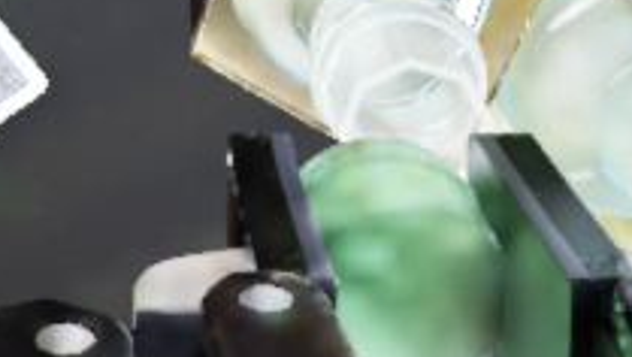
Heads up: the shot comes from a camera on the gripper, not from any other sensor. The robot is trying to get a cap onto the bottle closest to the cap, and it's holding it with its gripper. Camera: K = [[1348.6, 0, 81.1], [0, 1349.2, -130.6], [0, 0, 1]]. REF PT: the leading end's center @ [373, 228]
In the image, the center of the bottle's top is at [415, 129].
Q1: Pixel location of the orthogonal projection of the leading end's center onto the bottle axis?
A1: [434, 183]
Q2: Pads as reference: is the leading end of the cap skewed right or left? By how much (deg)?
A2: Right, 0.2°
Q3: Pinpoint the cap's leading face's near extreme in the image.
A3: [347, 139]
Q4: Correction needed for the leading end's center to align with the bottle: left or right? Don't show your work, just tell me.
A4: Right
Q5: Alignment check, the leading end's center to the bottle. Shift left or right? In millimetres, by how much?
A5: Right, 8.7 mm
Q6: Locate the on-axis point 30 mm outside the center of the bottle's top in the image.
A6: [455, 243]
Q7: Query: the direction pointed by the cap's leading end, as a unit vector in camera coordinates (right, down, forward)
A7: [0.03, -0.23, 0.97]
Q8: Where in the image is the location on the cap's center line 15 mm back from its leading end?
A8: [398, 291]
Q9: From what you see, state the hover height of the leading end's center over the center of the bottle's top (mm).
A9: 15.6 mm
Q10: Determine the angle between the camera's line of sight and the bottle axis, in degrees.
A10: 26.2°
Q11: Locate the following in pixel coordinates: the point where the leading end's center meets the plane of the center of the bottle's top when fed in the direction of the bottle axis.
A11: [360, 171]
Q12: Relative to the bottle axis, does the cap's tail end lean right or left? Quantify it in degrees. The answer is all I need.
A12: Right, 3.8°
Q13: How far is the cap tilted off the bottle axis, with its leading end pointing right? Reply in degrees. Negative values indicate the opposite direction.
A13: -3.8
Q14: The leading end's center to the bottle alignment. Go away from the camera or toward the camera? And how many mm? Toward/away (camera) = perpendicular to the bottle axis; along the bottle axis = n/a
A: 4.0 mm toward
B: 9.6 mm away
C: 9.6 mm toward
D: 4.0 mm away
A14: A
